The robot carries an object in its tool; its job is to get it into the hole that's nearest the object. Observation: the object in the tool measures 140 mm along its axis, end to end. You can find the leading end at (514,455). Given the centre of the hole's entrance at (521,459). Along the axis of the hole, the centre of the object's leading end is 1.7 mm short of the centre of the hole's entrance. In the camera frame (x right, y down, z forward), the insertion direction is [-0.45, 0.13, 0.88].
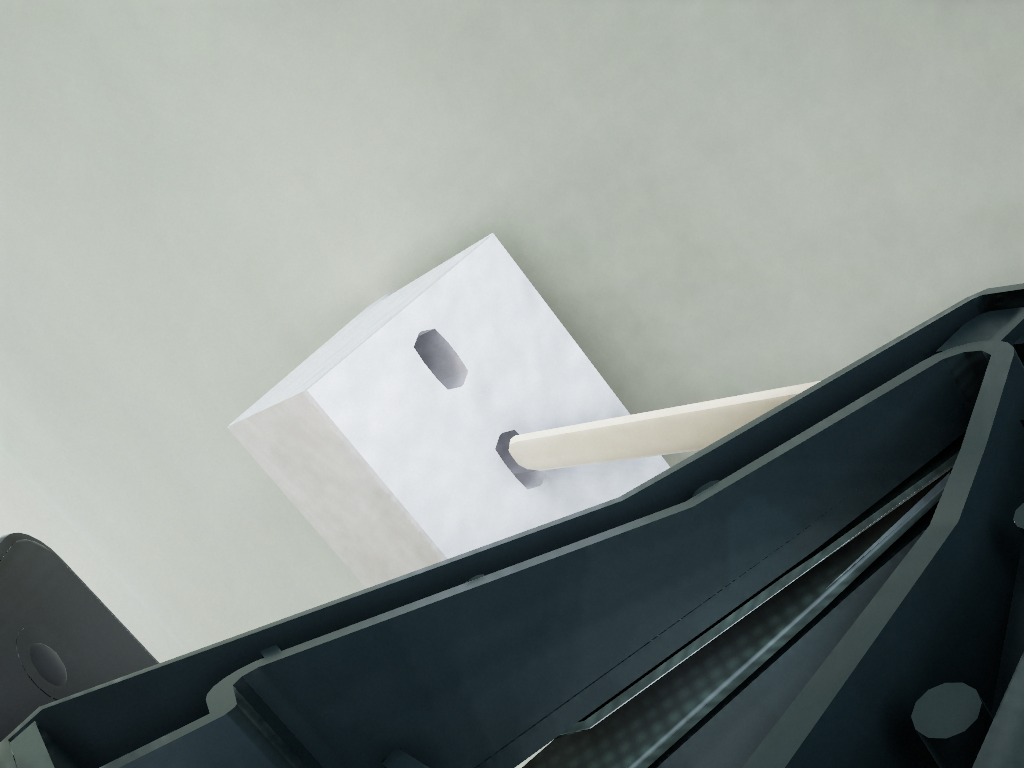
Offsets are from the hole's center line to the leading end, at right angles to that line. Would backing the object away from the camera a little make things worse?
No
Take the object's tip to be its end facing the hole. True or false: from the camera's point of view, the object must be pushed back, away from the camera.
True
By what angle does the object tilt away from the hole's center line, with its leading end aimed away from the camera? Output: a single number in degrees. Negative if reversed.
-11
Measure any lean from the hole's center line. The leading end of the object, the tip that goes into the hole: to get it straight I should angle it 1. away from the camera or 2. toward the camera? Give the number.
1
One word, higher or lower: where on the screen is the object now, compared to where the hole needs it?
higher
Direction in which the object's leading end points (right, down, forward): [-0.61, 0.15, 0.77]
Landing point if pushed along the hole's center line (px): (508,456)
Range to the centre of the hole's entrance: 13.4 cm
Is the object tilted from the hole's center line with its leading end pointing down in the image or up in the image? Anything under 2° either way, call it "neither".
neither
